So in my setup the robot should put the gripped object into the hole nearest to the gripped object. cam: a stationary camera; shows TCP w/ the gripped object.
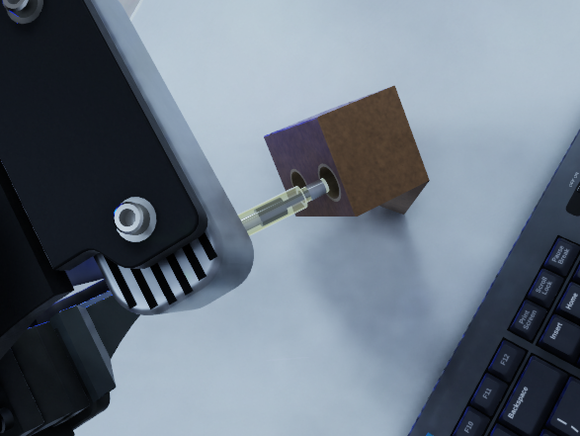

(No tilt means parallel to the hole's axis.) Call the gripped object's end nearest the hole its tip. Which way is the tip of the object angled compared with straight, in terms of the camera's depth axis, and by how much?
Toward the camera, 6.4°
